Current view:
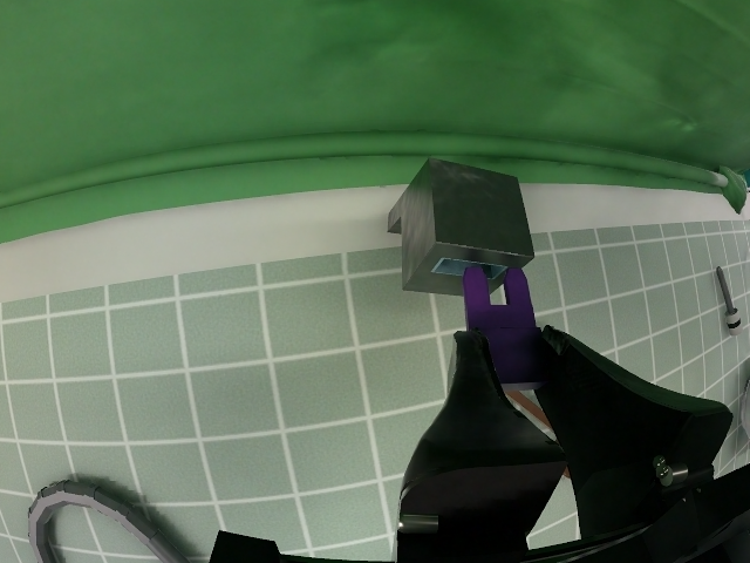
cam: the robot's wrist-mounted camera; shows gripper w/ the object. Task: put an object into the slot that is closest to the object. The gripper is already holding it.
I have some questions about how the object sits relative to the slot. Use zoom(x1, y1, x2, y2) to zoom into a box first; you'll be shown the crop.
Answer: zoom(420, 200, 670, 450)
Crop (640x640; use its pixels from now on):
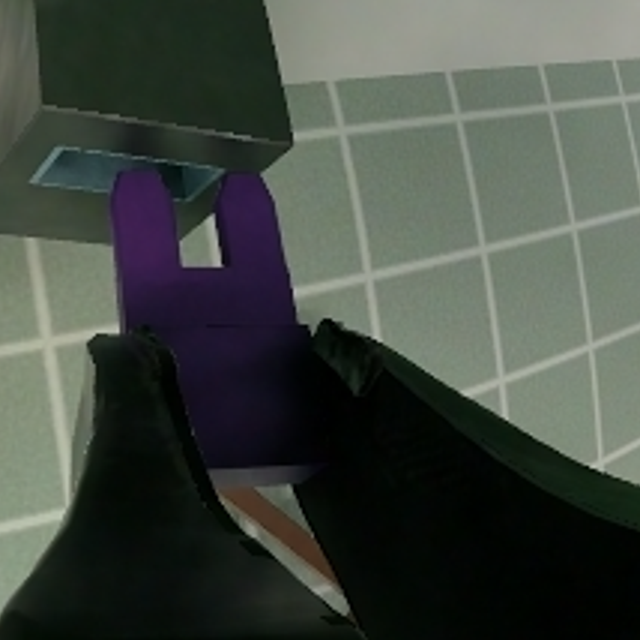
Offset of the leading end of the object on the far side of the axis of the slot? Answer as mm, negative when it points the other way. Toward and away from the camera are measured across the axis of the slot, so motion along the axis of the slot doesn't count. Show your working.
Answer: Leading end at (188, 175), slot at (128, 176)
Gap along the axis ≈ 2.2 mm
Pushed straight in, it lands at (187, 162)
Its miss has a component of 6.6 px to the near side
Scale that way ≈ 2.85 px/mm
Offset = 6.6 / 2.85 = 2.3 mm
Answer: -2.3
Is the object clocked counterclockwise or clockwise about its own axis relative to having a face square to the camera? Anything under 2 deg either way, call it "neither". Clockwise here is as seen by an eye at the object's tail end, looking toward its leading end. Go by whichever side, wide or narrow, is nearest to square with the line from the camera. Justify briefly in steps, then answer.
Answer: Across its leading end, its midline runs from (113, 173) to (260, 177)
Square to the camera, that would run from (113, 188) to (264, 163)
So it's rolled about 20° clockwise
Answer: clockwise
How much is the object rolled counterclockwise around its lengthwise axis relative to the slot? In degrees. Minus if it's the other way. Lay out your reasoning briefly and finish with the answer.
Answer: Across its leading end, its midline runs from (113, 173) to (260, 177)
Matched to the slot, that would run from (118, 164) to (253, 186)
So it's rolled about 12° counterclockwise
Answer: 12
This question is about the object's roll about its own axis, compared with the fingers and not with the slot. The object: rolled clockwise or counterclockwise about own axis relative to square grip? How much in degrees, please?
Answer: 2 deg counterclockwise
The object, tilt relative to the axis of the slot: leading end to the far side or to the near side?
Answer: far side
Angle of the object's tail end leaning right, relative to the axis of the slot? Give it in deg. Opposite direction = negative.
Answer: 1
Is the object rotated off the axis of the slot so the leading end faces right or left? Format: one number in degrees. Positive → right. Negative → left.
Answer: -1
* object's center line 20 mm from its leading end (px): (206, 294)
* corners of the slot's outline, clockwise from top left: (63, 148), (218, 169), (184, 200), (36, 182)
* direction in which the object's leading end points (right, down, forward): [0.03, -0.86, 0.51]
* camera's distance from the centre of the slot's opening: 15.0 cm
